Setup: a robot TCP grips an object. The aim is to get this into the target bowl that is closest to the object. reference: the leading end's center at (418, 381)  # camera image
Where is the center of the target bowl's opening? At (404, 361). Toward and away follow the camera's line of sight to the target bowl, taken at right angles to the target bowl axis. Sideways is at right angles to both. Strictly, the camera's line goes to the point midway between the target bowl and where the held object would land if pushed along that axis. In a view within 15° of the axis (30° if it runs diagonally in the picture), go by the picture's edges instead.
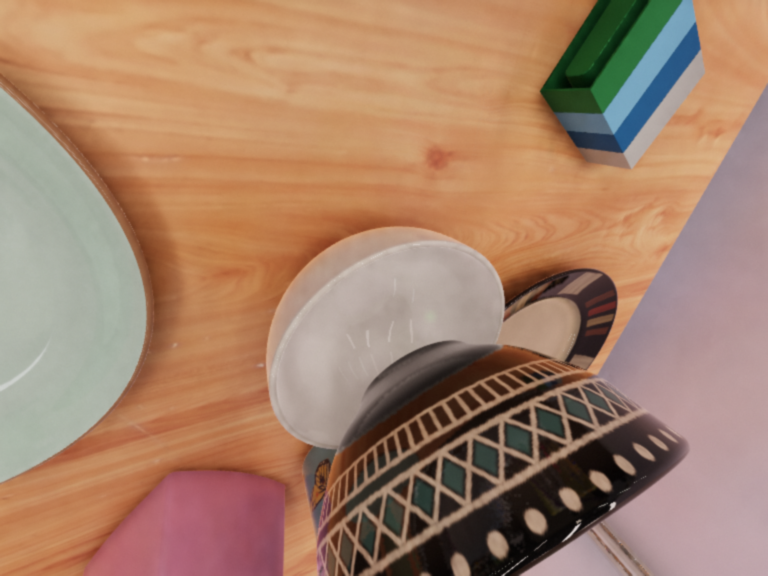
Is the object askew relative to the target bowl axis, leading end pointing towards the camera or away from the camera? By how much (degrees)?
Towards, 10°
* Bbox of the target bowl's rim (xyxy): [277, 248, 501, 446]
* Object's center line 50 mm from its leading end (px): (492, 513)
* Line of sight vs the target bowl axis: 52°
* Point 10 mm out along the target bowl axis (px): (415, 376)
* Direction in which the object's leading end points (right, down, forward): [-0.39, -0.64, 0.66]
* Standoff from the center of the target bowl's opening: 13.5 mm
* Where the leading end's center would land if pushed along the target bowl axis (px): (403, 360)
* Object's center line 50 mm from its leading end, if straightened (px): (503, 501)
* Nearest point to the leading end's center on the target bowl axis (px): (419, 382)
